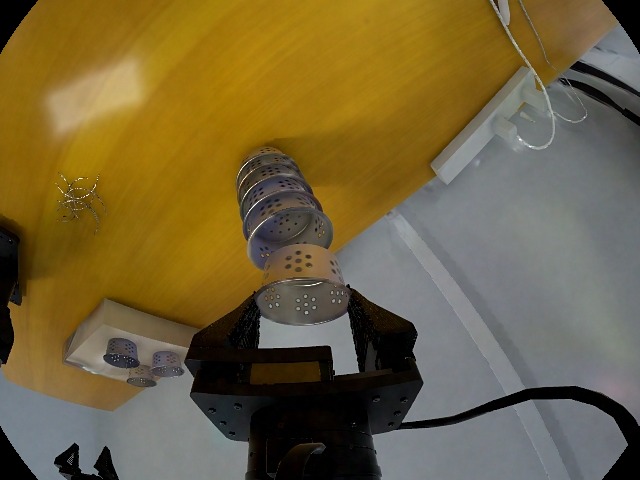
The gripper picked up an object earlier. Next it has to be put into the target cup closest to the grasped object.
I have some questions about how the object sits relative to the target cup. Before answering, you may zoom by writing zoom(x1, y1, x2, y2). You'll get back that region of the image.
zoom(220, 170, 400, 350)
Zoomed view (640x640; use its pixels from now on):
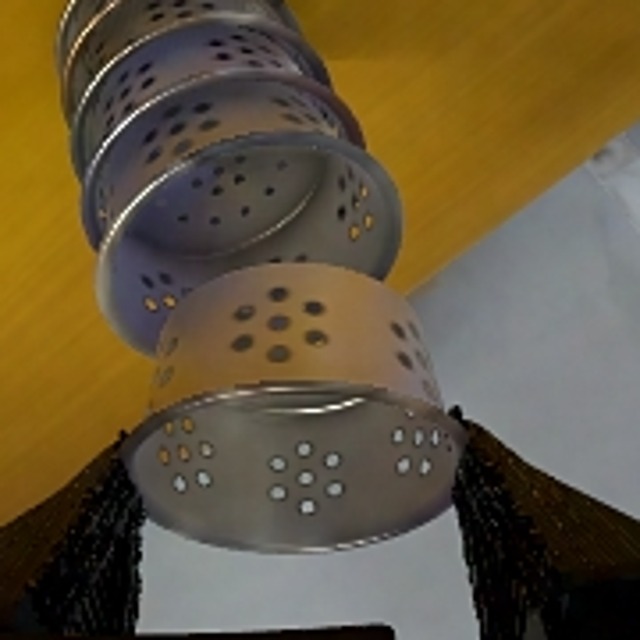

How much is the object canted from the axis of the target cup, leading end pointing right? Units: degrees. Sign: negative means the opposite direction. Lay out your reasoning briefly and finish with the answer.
Leading end at (291, 343)
30 mm back along its center line: (295, 459)
If it were straight, that would be at (334, 450)
The difference has a component of 39.4 px left
At about 4.8 px/mm, that's 39.4 / 4.8 = 8.2 mm
Its tail end leans asin(8.2 / 30) = 16° that way, so its leading end points right
Answer: 16

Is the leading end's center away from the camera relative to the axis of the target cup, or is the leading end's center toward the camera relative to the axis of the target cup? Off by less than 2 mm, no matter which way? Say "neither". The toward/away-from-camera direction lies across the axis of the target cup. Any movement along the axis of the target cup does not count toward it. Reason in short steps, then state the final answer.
Leading end at (291, 343), target cup at (255, 264)
Gap along the axis ≈ 16.8 mm
Pushed straight in, it lands at (271, 291)
Its miss has a component of 30.6 px away from the camera
Scale that way ≈ 2.83 px/mm
Offset = 30.6 / 2.83 = 10.8 mm
Answer: away

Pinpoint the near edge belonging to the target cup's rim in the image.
(215, 159)

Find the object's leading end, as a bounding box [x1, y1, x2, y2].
[161, 258, 421, 412]

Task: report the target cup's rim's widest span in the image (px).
292 px

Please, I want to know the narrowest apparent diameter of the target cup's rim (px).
201 px

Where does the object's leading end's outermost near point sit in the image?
(260, 260)

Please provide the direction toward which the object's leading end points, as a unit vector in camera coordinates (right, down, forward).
[-0.07, -0.74, 0.67]

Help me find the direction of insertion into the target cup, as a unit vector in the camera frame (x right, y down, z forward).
[-0.34, -0.68, 0.66]
